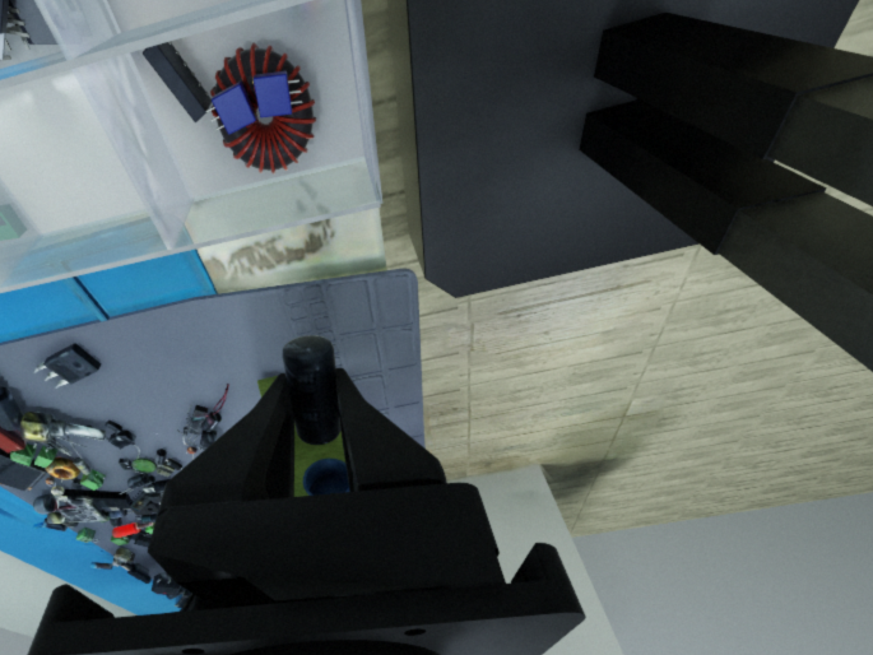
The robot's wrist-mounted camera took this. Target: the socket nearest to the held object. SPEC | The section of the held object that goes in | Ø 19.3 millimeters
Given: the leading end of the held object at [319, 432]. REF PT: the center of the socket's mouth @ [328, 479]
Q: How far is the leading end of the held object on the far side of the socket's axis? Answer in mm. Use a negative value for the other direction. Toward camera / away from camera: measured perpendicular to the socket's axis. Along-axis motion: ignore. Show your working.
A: Leading end at [319, 432], socket at [328, 479]
Gap along the axis ≈ 20.3 mm
Pushed straight in, it lands at [324, 460]
Its miss has a component of 19.4 px away from the camera
Scale that way ≈ 1.82 px/mm
Offset = 19.4 / 1.82 = 10.7 mm
Answer: 10.7
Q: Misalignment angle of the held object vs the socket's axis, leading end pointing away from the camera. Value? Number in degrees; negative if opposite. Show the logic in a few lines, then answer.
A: If it were straight, the held object would be seen about 40° from end-on
It's seen about 51° from end-on
Its rear end leans 51 - 40 = 11° away from the camera, so its leading end points towards the camera
Answer: -11
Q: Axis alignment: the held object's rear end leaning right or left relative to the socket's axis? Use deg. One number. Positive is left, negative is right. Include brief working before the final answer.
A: Leading end at [319, 432]
30 mm back along its center line: [310, 371]
If it were straight, that would be at [311, 380]
The difference has a component of 0.2 px left
At about 2.7 px/mm, that's 0.2 / 2.7 = 0.1 mm
Its rear end leans asin(0.1 / 30) = 0° that way
Answer: 0
